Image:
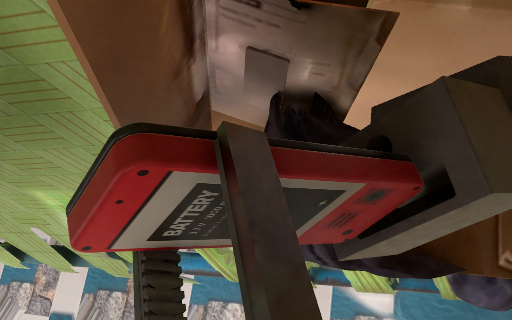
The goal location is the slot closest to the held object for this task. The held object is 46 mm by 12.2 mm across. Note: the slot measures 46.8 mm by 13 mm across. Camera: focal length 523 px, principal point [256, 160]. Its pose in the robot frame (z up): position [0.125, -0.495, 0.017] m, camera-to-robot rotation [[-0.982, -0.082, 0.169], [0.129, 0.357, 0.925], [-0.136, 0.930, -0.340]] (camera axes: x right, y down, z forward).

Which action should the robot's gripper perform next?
Roll the held object 8° clockwise, as seen from its back end. Shift the held object 1 mm down in the image and 6 mm closer to the camera. Then guide it straight in.

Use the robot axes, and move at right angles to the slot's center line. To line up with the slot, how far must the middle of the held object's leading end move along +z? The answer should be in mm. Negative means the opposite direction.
1

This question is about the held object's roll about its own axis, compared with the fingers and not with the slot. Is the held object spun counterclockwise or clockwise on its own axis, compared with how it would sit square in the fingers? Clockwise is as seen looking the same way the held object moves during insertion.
clockwise

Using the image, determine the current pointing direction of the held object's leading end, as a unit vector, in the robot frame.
[-0.68, 0.69, -0.25]

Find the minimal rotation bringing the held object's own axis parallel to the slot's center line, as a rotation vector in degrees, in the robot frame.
[-1, -1, 0]

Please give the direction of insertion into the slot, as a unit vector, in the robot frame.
[-0.68, 0.68, -0.28]

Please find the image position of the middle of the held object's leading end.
[380, 201]

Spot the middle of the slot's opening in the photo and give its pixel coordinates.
[397, 203]

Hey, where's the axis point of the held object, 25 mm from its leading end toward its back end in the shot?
[334, 200]

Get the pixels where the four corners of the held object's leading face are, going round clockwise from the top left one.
[339, 214], [412, 158], [427, 187], [351, 240]

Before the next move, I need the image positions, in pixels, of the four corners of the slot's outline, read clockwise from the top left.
[349, 210], [442, 161], [456, 195], [358, 240]

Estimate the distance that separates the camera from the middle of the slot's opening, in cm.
20.3 cm

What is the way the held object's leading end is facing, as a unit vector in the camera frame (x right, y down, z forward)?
[0.79, 0.07, 0.61]

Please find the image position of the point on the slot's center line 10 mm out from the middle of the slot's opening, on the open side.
[380, 204]

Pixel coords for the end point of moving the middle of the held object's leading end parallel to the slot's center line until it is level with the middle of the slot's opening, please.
[384, 201]

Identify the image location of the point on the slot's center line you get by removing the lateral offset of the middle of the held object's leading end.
[393, 203]

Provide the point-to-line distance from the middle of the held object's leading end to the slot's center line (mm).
6
